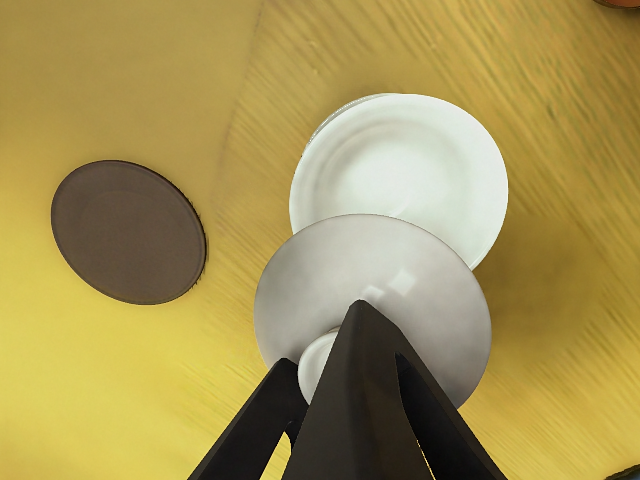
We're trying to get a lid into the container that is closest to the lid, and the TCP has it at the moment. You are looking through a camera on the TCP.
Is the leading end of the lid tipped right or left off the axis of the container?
right
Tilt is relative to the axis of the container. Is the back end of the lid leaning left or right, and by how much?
Left, 7°
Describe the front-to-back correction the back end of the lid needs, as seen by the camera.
Leaning away from the camera
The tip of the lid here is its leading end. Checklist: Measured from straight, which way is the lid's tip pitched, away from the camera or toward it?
The tip is pitched 13° away from the camera.
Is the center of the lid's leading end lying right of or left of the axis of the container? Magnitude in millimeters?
left, 22.2 mm
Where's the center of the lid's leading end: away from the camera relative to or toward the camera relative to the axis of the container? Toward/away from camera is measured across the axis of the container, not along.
away
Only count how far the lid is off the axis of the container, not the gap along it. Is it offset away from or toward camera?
Away
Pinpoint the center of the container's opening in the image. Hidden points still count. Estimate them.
[395, 211]
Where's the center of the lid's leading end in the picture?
[362, 328]
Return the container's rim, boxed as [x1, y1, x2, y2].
[296, 104, 499, 298]
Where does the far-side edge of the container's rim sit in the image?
[415, 295]
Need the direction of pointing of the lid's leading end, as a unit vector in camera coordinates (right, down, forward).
[0.24, -0.19, 0.95]
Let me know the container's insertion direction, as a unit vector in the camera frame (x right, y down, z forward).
[0.06, -0.37, 0.93]
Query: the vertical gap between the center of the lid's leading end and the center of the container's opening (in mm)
42.2 mm
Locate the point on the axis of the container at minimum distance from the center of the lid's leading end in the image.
[418, 254]
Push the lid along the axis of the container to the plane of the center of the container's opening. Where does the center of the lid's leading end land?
[356, 269]
